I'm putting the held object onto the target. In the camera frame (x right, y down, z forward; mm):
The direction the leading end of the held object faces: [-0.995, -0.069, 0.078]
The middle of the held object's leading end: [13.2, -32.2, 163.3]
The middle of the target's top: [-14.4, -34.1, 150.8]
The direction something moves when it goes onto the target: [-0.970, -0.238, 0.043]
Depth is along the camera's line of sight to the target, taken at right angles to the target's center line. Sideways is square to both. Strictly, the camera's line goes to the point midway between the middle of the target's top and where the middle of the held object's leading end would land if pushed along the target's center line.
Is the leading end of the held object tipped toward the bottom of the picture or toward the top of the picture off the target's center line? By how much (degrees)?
down, 10.0 deg
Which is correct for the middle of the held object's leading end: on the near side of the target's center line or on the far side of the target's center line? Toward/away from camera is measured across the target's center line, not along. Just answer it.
far side
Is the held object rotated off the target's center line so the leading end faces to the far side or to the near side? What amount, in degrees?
far side, 0.1 deg
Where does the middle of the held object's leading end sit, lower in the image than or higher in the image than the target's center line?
higher
